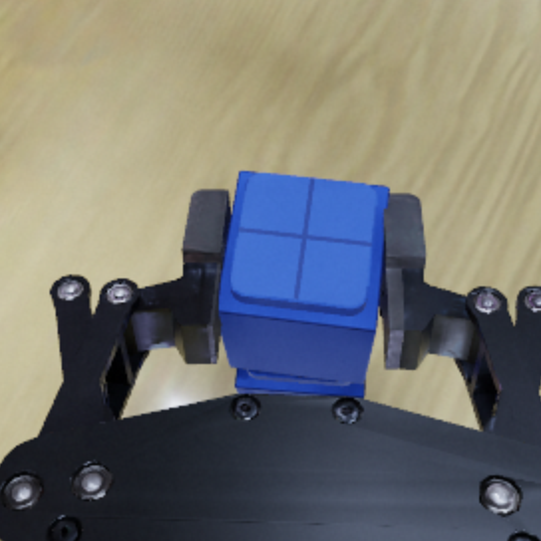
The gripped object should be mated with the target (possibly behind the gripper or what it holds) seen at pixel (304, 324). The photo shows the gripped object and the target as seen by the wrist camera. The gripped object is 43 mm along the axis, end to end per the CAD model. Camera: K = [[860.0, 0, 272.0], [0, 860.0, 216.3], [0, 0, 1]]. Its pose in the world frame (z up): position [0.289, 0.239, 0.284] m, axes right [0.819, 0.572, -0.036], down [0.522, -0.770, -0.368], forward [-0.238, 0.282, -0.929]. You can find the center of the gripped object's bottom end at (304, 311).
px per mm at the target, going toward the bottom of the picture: 4.1
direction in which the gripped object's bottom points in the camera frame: [0.03, 0.43, 0.90]
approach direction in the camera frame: [0.04, 0.37, 0.93]
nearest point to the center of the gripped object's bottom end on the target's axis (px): (304, 320)
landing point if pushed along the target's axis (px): (304, 314)
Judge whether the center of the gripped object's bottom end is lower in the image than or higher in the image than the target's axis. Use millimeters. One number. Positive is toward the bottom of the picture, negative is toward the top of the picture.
-2.3
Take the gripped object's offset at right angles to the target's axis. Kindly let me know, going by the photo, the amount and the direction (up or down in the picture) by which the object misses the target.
Up, 2.3 mm
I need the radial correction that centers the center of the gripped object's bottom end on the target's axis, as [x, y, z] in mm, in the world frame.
[1.2, -2.0, 0.0]
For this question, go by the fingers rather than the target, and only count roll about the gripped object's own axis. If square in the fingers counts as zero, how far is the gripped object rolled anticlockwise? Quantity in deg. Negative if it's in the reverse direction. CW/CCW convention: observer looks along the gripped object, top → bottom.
-6
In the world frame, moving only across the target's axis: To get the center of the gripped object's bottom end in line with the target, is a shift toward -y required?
yes
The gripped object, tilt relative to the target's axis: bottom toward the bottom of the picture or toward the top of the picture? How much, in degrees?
down, 4°
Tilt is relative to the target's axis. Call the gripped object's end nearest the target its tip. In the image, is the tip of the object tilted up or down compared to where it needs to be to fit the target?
down
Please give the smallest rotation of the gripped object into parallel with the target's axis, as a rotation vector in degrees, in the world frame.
[3, 2, 0]
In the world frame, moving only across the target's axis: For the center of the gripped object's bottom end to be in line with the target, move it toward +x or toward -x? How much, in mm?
+x, 1.2 mm
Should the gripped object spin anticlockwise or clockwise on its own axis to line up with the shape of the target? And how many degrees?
anticlockwise, 3°
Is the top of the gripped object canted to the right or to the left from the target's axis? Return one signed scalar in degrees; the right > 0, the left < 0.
0
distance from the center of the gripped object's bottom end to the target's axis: 2.3 mm
